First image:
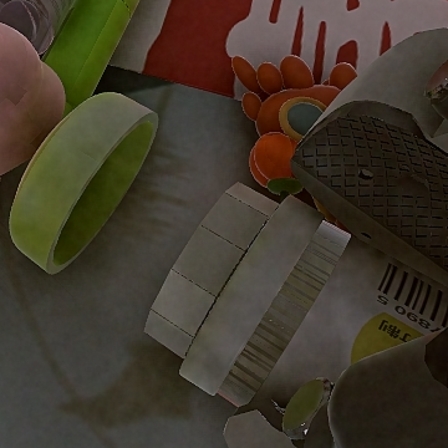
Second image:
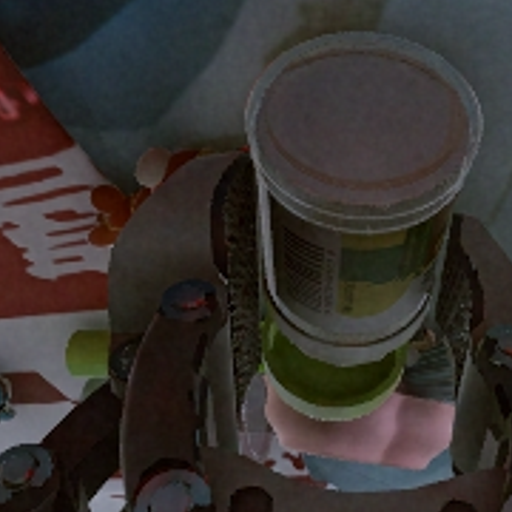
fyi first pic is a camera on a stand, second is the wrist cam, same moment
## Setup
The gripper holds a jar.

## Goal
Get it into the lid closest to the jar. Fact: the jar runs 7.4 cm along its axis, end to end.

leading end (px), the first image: (193, 258)
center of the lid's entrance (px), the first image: (104, 195)
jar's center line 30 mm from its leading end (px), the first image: (329, 342)
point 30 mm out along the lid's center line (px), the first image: (220, 272)
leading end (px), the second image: (344, 299)
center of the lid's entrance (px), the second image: (334, 337)
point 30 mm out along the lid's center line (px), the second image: (339, 278)
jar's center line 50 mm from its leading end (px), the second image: (355, 187)
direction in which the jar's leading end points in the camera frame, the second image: [-0.01, 0.61, 0.79]
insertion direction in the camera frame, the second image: [-0.02, 0.69, 0.72]
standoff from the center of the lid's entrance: 24 mm
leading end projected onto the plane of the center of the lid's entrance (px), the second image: (340, 344)
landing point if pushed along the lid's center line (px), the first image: (100, 196)
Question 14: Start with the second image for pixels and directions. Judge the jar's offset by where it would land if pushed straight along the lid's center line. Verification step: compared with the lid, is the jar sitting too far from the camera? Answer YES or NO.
NO
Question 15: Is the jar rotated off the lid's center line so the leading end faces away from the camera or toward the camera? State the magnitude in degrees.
away, 6°
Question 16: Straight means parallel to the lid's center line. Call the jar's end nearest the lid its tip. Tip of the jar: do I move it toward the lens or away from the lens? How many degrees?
Toward the lens, 6°
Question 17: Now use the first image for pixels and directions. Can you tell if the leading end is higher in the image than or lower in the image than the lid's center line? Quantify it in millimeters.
lower, 1 mm
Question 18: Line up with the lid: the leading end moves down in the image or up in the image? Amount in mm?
up, 1 mm
